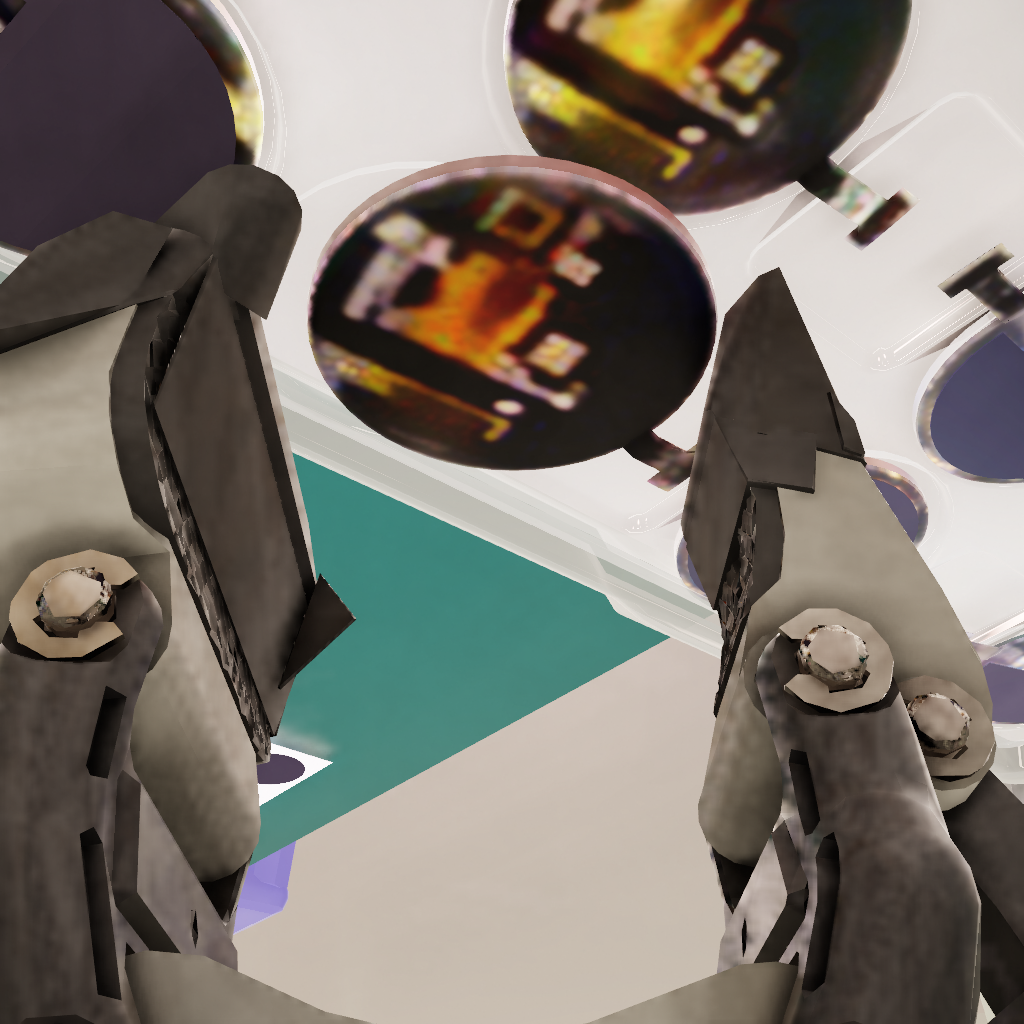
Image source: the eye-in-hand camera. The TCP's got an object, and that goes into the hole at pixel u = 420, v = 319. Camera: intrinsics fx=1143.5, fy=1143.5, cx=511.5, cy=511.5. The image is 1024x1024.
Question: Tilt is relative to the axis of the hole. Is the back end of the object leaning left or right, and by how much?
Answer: Left, 5°
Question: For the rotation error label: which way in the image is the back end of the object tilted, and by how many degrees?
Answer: Left, 5°
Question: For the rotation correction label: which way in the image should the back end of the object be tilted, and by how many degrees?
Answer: Right, 5°
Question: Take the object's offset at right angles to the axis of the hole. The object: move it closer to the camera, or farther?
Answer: Farther
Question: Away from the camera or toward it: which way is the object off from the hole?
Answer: toward
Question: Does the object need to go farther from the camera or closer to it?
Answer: Farther from the camera, by 19.0 mm.
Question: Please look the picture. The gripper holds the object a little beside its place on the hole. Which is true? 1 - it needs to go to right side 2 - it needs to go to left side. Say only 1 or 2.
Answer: 2
